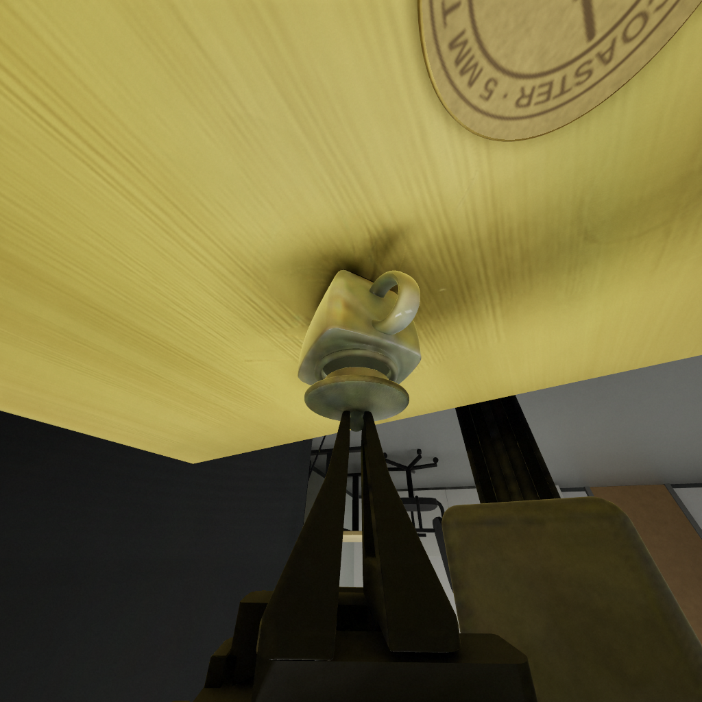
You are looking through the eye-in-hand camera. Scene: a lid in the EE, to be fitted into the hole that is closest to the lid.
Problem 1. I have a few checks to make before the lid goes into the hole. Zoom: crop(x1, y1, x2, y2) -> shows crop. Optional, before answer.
crop(300, 320, 450, 470)
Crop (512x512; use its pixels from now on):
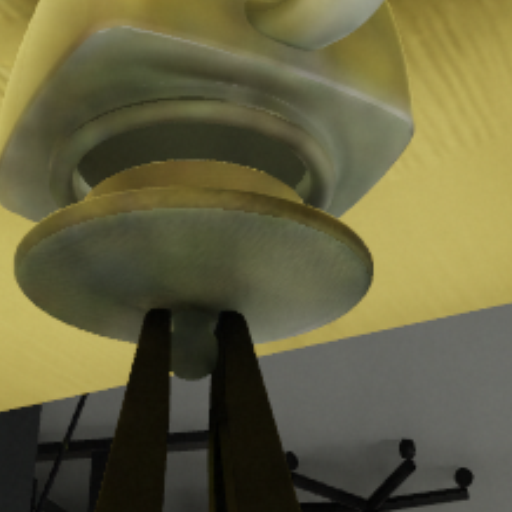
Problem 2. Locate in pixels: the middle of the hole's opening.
(190,197)
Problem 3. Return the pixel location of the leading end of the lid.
(193,215)
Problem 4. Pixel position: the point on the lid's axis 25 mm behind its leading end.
(191,366)
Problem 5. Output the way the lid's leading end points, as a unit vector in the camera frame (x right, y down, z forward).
[0.02, -0.82, 0.57]
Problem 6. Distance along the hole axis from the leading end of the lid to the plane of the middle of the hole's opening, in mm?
4.5 mm
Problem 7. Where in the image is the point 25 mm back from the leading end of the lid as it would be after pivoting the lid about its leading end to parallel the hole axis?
(193,362)
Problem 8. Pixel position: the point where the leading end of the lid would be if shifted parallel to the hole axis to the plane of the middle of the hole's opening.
(193,192)
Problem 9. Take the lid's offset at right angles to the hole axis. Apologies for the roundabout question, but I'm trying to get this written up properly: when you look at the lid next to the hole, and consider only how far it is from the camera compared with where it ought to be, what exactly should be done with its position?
Move it farther from the camera
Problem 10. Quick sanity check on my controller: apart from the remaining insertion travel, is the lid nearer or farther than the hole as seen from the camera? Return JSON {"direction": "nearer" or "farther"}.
{"direction": "nearer"}
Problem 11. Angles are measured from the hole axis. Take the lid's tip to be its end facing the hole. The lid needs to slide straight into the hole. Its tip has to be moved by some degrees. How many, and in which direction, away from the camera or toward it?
4 degrees, away from the camera.
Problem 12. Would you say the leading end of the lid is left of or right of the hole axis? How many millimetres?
Right, 0.4 mm
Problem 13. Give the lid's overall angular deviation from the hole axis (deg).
4 degrees
